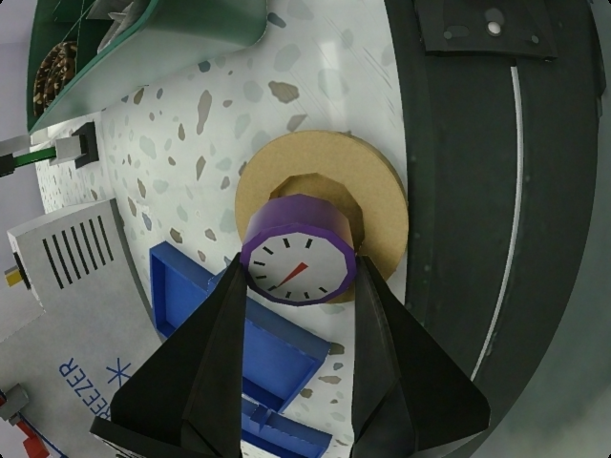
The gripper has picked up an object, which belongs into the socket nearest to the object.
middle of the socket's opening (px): (311,226)
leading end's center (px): (299,239)
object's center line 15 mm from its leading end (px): (297,263)
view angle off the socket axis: 28°
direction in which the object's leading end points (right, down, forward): [0.01, -0.61, 0.80]
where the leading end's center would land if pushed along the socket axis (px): (309,229)
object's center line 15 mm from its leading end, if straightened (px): (284,253)
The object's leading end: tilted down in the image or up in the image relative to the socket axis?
up
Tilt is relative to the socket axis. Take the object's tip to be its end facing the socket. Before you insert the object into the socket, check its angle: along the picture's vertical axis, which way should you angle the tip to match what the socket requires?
Down
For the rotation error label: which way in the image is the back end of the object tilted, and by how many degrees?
Right, 19°
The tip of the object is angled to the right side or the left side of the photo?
It is angled to the left side.
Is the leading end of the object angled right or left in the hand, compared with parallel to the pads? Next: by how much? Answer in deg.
0°
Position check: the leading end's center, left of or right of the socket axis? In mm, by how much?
1.3 mm left
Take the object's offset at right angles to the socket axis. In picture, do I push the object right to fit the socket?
Yes
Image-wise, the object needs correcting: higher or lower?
Higher
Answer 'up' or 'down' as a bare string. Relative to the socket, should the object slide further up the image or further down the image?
up
